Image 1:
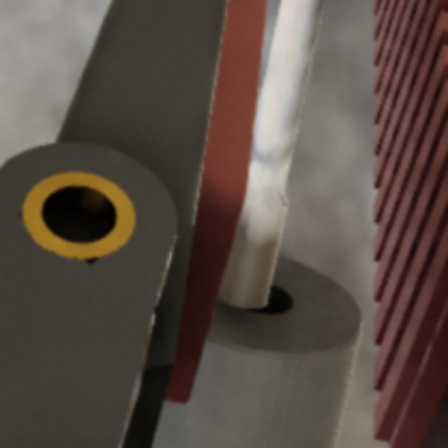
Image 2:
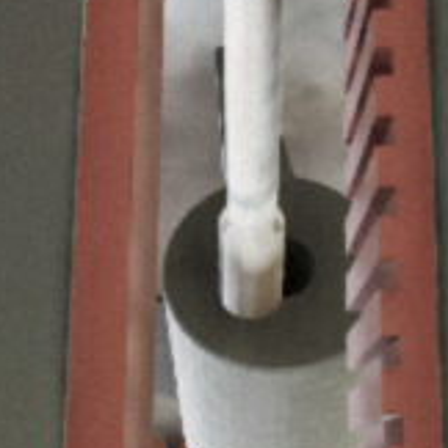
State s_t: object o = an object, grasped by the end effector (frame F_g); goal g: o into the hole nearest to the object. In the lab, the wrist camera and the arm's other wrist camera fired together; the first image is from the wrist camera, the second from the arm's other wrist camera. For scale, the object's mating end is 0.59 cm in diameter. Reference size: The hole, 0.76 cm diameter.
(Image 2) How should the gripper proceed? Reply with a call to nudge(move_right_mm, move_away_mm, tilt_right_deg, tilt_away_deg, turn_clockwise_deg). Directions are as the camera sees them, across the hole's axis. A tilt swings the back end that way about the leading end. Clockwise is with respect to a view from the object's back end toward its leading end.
nudge(2.6, 4.3, -1, -7, 0)
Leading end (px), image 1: (239, 297)
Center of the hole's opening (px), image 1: (259, 296)
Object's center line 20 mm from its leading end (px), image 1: (278, 115)
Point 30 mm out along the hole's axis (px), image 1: (312, 38)
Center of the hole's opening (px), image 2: (277, 266)
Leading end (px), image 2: (251, 294)
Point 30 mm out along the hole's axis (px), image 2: (276, 71)
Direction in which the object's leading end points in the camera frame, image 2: [0.00, 0.72, 0.70]
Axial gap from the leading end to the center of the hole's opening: 1.6 mm
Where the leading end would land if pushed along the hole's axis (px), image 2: (251, 303)
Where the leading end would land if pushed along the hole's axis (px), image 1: (236, 311)
